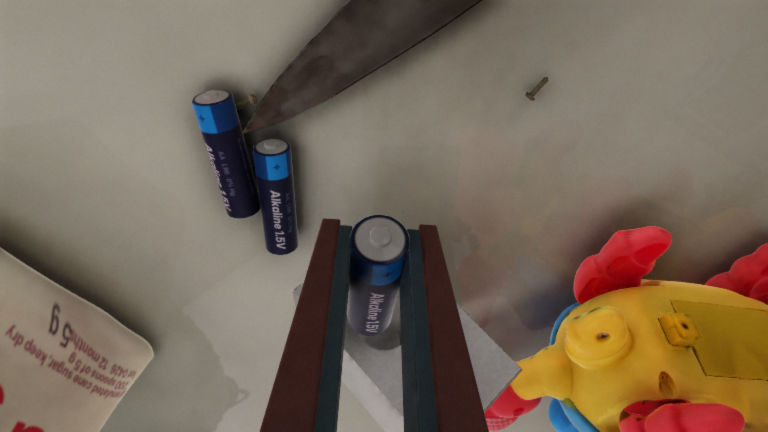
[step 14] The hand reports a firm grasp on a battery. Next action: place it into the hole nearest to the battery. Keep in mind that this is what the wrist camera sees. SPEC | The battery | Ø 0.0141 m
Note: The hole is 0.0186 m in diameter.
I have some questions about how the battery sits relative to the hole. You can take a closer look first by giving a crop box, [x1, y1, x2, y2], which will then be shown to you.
[290, 250, 450, 410]
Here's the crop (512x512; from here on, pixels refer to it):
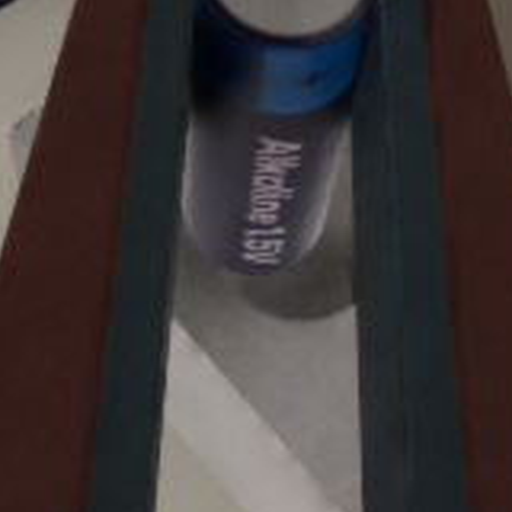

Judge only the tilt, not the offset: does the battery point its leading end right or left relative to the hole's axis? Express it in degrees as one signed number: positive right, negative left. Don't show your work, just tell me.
2

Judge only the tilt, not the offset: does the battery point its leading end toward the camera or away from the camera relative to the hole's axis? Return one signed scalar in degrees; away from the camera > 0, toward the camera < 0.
-4
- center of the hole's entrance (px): [300, 229]
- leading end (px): [253, 207]
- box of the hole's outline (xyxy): [209, 141, 390, 321]
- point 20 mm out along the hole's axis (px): [321, 168]
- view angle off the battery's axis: 21°
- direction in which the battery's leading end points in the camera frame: [-0.08, 0.54, 0.84]
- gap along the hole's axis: 5.7 mm
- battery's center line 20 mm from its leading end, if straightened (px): [269, 142]
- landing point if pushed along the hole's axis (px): [250, 223]
